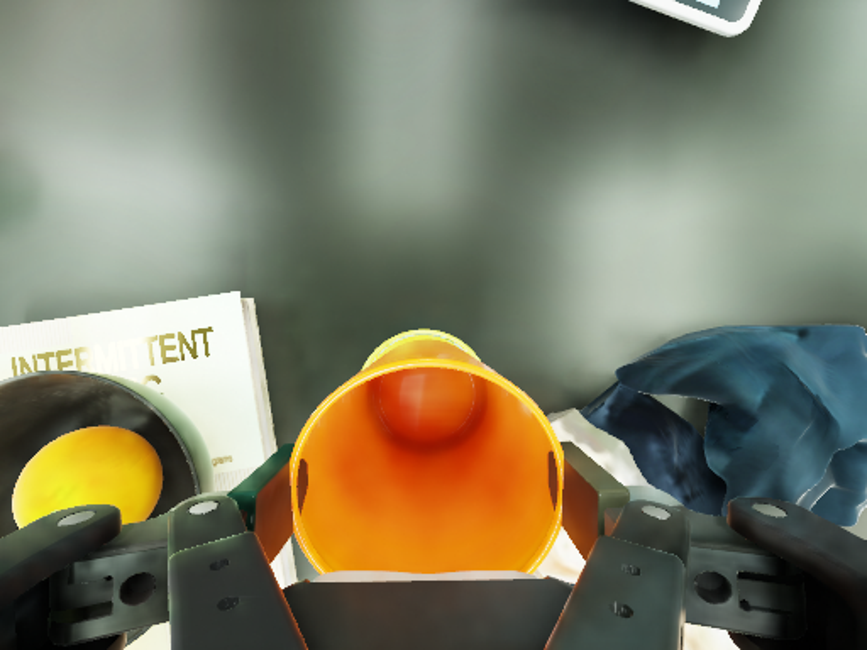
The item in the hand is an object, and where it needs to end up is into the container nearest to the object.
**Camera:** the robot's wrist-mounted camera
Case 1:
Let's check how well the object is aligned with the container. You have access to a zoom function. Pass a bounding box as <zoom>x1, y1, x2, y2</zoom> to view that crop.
<zoom>270, 250, 570, 550</zoom>
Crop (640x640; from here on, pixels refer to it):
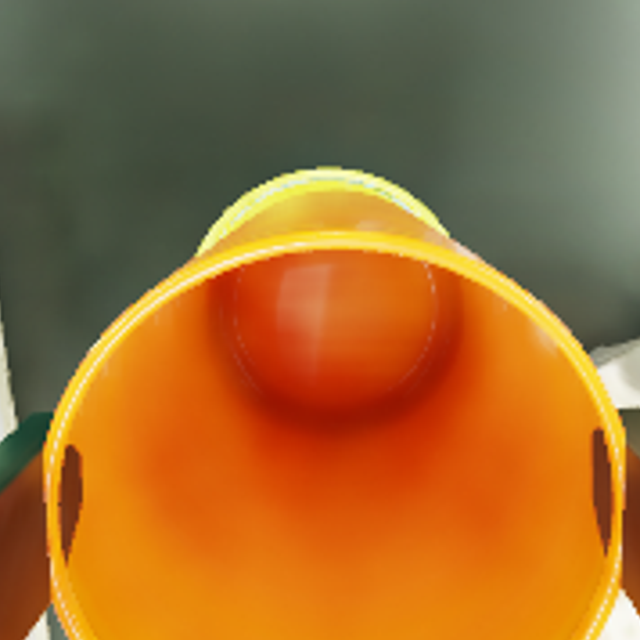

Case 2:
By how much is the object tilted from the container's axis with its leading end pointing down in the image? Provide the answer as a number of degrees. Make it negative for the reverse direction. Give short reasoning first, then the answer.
Leading end at (334, 309)
50 mm back along its center line: (336, 409)
If it were straight, that would be at (340, 357)
The difference has a component of 53.4 px down in the image
At about 6.03 px/mm, that's 53.4 / 6.03 = 8.9 mm
Its back end leans asin(8.9 / 50) = 10° that way, so its leading end points up in the image
Final answer: -10

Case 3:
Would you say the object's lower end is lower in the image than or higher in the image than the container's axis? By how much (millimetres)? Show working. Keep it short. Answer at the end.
Leading end at (334, 309), container at (328, 313)
Gap along the axis ≈ 39.2 mm
Pushed straight in, it lands at (331, 286)
Its miss has a component of 27.1 px up in the image
Scale that way ≈ 3.73 px/mm
Offset = 27.1 / 3.73 = 7.3 mm
Final answer: higher, 7.3 mm

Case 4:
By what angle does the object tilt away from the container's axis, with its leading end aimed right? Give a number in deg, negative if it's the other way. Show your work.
Leading end at (334, 309)
50 mm back along its center line: (336, 409)
If it were straight, that would be at (340, 357)
The difference has a component of 4.0 px left
At about 5.97 px/mm, that's 4.0 / 5.97 = 0.7 mm
Its back end leans asin(0.7 / 50) = 1° that way, so its leading end points right
Final answer: 1
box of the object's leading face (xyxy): [218, 195, 449, 418]
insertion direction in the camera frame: [-0.04, 0.01, 1.00]
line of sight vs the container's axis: 9 deg
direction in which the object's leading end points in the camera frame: [-0.02, -0.16, 0.99]
